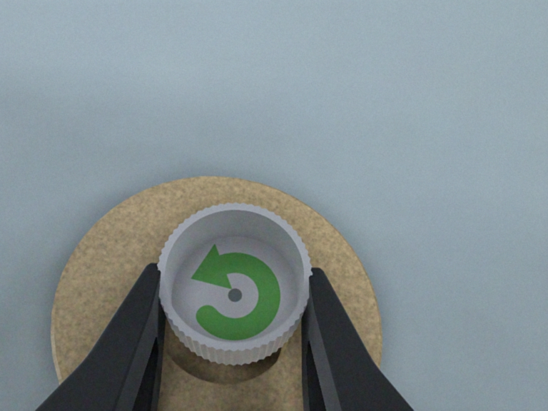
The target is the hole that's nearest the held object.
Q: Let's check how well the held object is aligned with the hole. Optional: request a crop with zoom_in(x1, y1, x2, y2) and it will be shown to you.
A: zoom_in(110, 161, 360, 411)
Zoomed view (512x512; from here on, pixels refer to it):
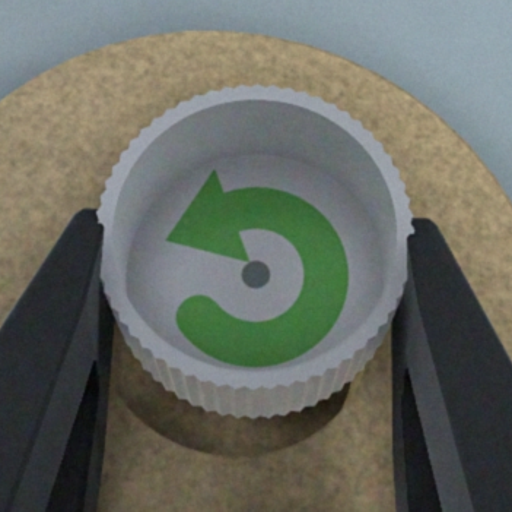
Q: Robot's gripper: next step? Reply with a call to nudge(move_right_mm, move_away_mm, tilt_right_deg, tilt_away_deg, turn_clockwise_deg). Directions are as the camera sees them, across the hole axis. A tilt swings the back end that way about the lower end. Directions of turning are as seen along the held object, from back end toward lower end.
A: nudge(-0.7, -1.5, 6, 8, 0)
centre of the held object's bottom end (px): (255, 279)
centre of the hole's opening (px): (235, 315)
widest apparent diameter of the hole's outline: 281 px
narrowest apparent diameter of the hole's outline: 265 px
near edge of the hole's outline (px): (185, 447)
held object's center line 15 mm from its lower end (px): (255, 235)
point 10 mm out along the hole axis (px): (247, 282)
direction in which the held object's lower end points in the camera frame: [-0.05, 0.42, 0.91]
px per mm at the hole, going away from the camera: 8.2
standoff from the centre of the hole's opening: 8 mm
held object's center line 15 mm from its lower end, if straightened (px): (277, 223)
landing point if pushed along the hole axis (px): (245, 306)
